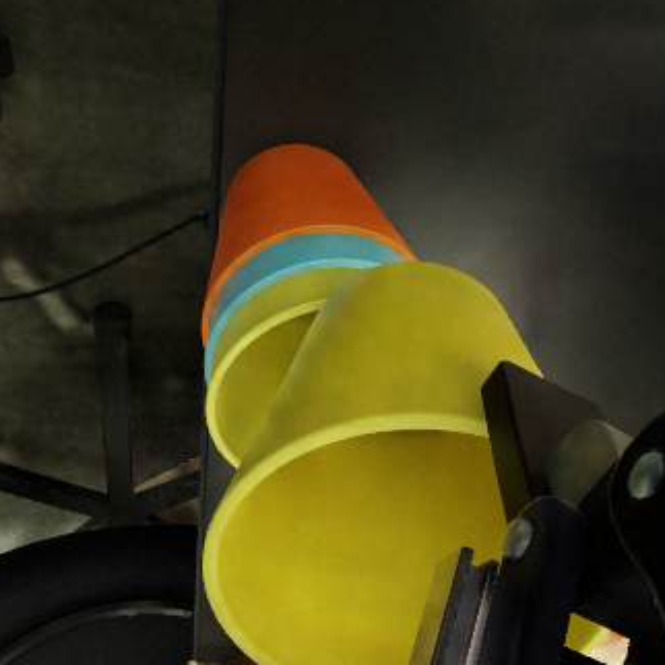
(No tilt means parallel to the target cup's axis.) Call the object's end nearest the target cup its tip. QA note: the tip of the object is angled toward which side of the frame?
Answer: Right
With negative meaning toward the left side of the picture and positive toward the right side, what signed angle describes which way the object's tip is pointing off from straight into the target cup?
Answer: +10°
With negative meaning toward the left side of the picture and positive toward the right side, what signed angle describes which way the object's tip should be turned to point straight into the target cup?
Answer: -10°
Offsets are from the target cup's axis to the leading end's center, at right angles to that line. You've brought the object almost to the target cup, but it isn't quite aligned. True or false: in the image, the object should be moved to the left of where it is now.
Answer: True
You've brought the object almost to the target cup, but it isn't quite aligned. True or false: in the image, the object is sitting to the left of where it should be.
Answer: False
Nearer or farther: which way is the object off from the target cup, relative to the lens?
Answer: Nearer
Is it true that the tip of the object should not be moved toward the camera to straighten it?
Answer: No
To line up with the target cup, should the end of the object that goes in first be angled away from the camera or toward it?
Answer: toward
